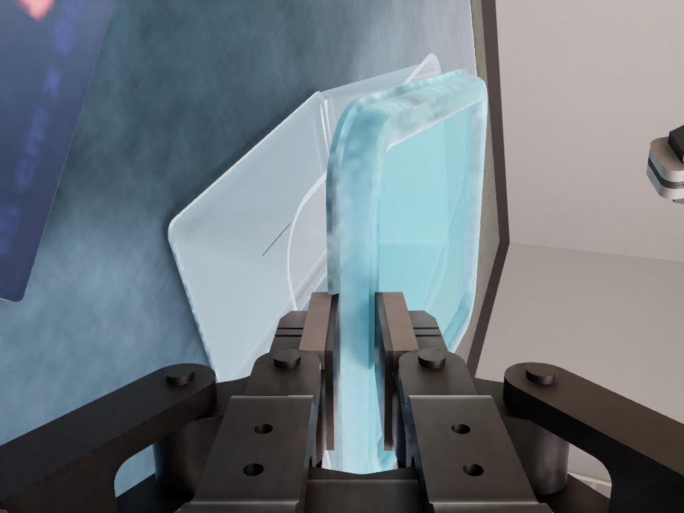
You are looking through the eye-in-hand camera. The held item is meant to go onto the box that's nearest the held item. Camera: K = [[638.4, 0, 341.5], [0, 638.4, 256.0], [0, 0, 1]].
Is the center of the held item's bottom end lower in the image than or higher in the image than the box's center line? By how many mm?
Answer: Higher, 1.9 mm
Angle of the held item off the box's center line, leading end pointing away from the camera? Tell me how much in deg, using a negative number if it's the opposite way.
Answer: -1.3
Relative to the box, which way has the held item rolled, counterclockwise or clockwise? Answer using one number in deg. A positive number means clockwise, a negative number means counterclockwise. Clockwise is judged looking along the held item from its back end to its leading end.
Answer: +15.8
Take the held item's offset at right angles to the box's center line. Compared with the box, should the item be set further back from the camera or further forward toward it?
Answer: Further back
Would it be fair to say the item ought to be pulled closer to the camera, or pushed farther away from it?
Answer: pushed
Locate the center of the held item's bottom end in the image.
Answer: (414, 251)
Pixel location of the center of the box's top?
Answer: (392, 253)
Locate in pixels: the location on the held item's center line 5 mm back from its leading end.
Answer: (429, 252)
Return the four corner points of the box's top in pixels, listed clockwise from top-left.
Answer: (440, 39), (449, 265), (335, 509), (272, 227)
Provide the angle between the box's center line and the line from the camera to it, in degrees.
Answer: 71.4°
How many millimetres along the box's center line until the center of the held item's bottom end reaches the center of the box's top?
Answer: 11.1 mm
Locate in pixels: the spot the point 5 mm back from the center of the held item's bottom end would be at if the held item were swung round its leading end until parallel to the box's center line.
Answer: (428, 252)
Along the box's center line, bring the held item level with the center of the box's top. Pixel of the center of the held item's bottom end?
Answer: (384, 247)
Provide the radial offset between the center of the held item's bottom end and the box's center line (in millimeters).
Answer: 9.5 mm
